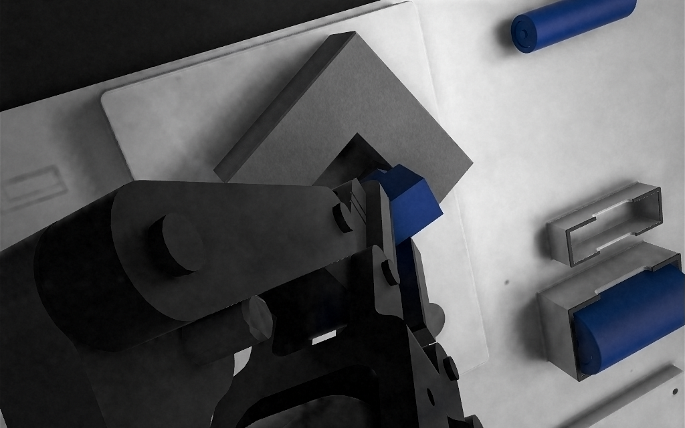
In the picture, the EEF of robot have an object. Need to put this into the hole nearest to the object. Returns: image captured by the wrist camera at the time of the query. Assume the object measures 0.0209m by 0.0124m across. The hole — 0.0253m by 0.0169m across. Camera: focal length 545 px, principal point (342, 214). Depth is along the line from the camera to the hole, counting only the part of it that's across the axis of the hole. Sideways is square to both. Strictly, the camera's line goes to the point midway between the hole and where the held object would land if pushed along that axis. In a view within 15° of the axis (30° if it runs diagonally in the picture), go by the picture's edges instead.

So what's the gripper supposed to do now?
Swing the object's back end 5° up in the image, pivoting on its leading end. Turn it 14° counterclockwise, as seen from its back end. Move the object 5.4 mm closer to the camera. Then guide it straight in.

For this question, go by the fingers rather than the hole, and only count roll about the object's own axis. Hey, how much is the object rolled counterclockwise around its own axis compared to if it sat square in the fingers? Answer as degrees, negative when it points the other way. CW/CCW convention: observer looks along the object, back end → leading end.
0
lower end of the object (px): (366, 190)
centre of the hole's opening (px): (348, 181)
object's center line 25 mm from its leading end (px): (401, 217)
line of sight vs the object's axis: 27°
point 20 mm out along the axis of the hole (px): (375, 195)
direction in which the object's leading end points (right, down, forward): [-0.32, -0.32, 0.89]
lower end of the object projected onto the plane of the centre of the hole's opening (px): (363, 188)
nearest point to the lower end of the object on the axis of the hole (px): (352, 183)
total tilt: 5°
